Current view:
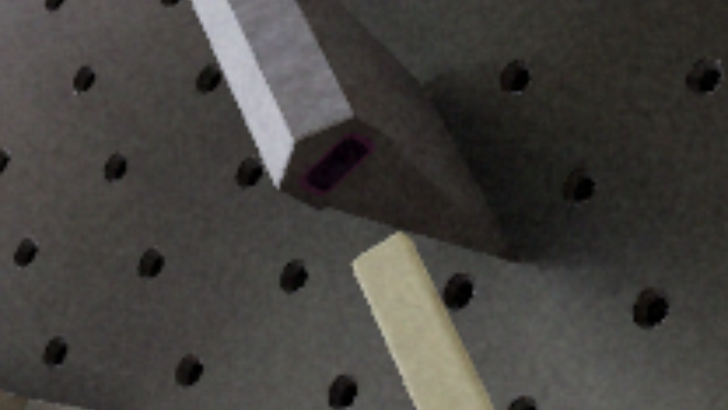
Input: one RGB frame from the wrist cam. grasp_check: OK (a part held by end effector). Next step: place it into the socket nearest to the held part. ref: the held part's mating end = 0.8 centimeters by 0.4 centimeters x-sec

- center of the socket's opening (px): x=336, y=164
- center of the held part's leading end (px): x=381, y=251
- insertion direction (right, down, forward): [-0.37, -0.64, 0.68]
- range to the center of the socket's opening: 26.8 cm
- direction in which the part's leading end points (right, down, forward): [-0.35, -0.63, 0.69]
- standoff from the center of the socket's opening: 21 mm
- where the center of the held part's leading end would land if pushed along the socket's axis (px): x=326, y=140
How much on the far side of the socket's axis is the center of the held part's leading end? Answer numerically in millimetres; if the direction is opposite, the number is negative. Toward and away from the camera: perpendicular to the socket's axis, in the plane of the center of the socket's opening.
-5
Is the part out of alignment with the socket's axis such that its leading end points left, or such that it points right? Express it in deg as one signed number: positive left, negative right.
-1
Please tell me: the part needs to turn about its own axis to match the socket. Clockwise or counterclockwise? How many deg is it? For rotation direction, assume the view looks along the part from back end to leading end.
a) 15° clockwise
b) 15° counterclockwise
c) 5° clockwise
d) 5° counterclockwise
b
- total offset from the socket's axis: 5 mm
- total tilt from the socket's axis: 1°
